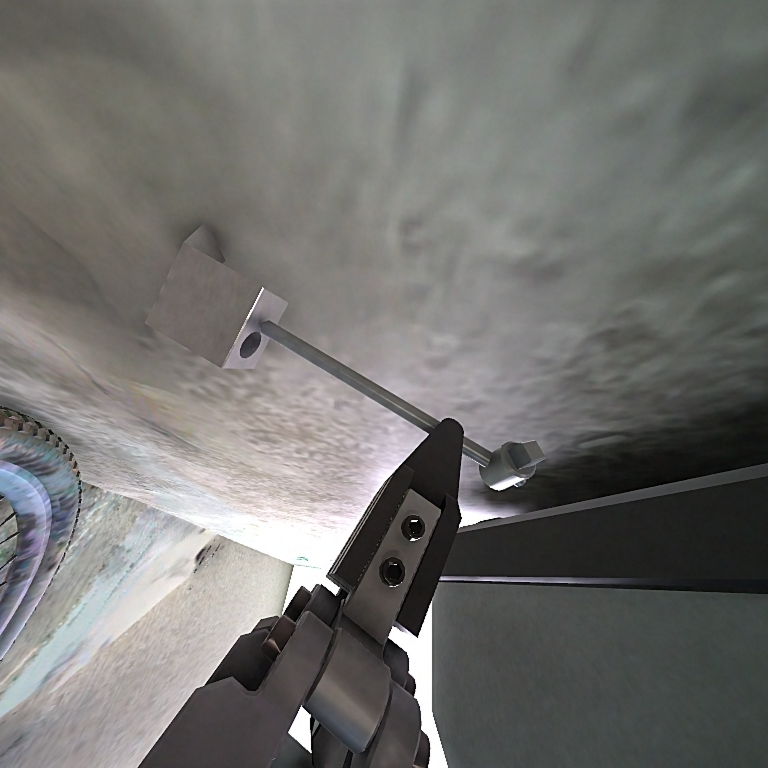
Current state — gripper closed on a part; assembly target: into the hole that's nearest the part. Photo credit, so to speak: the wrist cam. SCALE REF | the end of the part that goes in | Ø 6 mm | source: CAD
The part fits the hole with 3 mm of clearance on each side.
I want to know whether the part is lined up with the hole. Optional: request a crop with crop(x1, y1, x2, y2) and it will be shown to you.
crop(200, 250, 340, 390)
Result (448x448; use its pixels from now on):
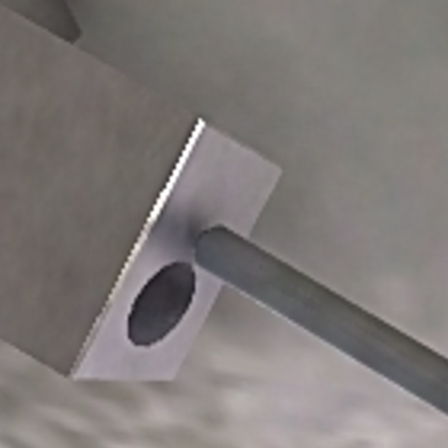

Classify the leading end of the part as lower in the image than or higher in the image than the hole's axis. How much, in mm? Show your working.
Leading end at (204, 242), hole at (162, 304)
Gap along the axis ≈ 0.4 mm
Pushed straight in, it lands at (201, 240)
Its miss has a component of 74.9 px toward the top of the picture
Scale that way ≈ 8.15 px/mm
Offset = 74.9 / 8.15 = 9.2 mm
Answer: Higher, 9.2 mm

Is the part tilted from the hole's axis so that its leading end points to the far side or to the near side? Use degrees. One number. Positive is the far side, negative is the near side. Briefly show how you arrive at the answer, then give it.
If it were straight, the part would be seen about 62° from end-on
It's seen about 58° from end-on
Its rear end leans 62 - 58 = 4° to the near side, so its leading end points to the far side
Answer: 4
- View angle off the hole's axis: 62 degrees
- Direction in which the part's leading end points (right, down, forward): [-0.85, -0.50, 0.12]
